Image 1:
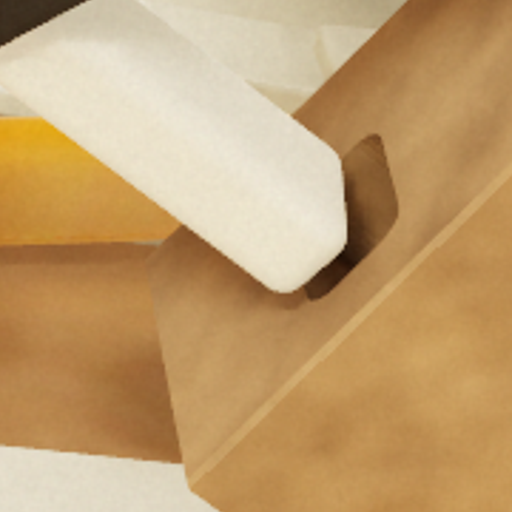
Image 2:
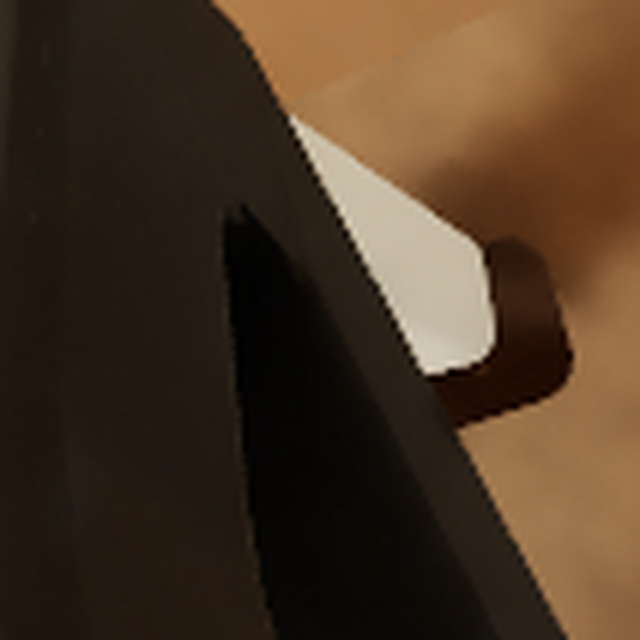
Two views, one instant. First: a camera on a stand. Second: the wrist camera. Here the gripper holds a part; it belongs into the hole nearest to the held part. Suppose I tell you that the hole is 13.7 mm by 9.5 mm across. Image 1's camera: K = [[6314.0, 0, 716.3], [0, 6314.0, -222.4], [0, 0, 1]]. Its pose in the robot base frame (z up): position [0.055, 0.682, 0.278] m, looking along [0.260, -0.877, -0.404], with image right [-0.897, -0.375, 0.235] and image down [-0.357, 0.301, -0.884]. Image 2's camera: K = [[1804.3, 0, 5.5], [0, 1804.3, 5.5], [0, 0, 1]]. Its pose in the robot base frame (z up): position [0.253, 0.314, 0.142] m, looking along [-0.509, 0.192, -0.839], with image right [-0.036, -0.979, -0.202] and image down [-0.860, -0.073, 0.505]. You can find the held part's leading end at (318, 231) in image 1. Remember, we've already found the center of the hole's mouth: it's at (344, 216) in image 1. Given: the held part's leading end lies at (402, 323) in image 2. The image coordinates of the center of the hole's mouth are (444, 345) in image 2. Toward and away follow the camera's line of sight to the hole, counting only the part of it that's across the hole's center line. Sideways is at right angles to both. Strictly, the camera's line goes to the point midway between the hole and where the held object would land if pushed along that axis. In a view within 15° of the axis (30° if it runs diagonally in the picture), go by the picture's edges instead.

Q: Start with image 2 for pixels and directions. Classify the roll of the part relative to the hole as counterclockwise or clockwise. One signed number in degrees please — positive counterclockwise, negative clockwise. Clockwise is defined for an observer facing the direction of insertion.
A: -6
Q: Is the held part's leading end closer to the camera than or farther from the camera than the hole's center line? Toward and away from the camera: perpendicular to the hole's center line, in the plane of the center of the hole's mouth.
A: Farther
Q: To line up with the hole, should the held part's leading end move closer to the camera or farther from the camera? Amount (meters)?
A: Closer, 0.0021 m
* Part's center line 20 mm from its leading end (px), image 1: (112, 74)
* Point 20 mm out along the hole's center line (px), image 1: (137, 60)
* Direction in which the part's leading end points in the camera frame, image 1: [0.69, 0.58, 0.44]
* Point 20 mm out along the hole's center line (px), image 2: (270, 239)
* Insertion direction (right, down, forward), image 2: [0.59, 0.39, 0.71]
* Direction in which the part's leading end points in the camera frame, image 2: [0.59, 0.38, 0.71]
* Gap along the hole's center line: 0.0014 m
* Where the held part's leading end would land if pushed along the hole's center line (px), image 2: (412, 329)
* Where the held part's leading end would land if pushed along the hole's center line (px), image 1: (332, 241)
